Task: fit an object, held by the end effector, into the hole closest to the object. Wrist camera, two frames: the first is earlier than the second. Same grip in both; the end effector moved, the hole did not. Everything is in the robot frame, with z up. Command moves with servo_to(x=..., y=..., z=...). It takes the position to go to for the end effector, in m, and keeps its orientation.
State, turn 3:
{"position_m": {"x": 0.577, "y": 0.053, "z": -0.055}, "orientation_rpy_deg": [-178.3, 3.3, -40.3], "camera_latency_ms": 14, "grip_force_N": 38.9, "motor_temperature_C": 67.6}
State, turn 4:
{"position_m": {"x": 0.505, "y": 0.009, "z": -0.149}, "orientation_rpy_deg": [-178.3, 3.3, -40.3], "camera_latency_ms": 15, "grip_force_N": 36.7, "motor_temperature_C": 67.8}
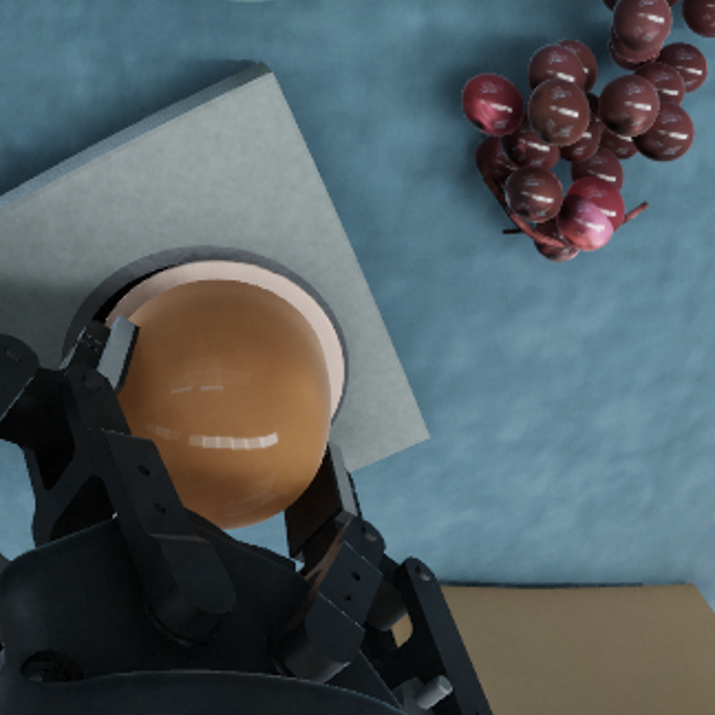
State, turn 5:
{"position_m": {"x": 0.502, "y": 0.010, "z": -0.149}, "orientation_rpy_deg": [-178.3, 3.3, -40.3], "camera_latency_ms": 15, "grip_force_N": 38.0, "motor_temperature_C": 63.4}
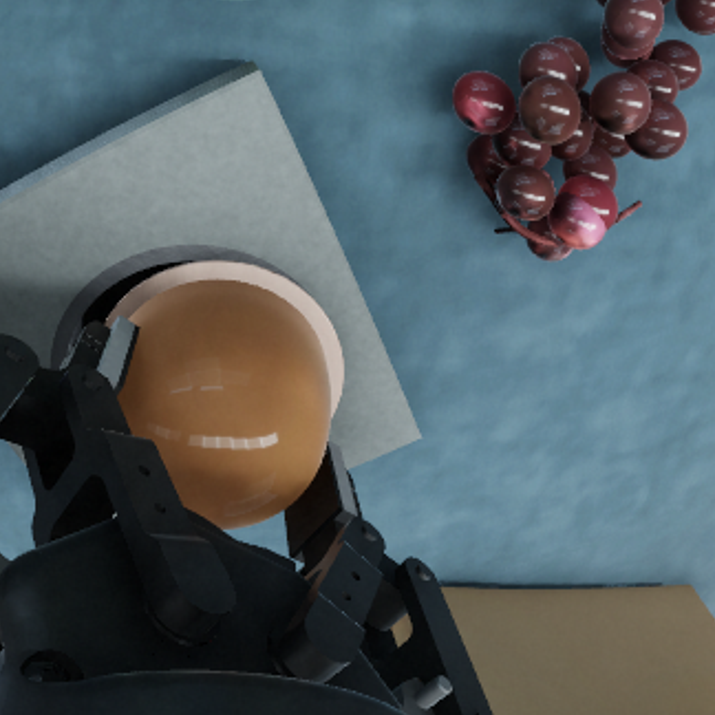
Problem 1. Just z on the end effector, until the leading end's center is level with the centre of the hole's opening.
servo_to(x=0.502, y=0.010, z=-0.153)

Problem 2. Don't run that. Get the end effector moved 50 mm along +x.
servo_to(x=0.552, y=0.010, z=-0.149)
